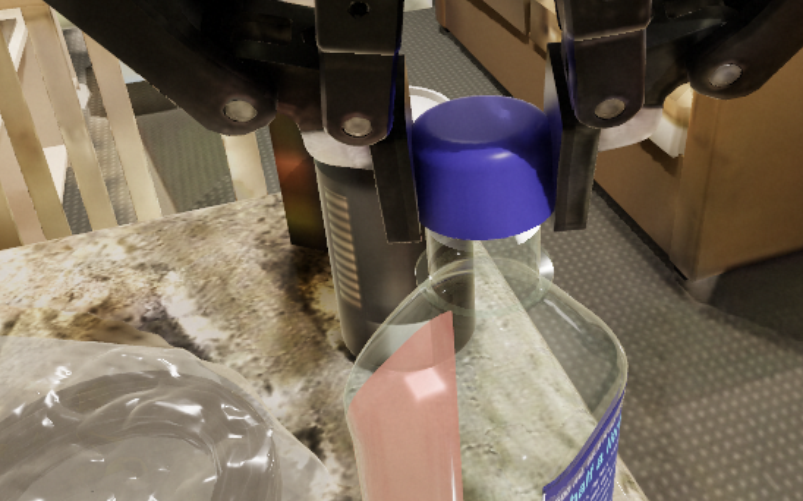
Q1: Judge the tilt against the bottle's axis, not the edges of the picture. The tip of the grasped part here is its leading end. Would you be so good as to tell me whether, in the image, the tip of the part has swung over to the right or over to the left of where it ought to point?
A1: It has swung 2° over to the right.

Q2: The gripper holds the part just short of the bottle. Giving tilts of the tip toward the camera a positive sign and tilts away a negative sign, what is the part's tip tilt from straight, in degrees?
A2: +2°

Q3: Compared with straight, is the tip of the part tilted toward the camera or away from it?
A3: The tip is tilted 2° toward the camera.

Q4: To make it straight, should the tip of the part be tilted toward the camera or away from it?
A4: The tip should be tilted 2° away from the camera.
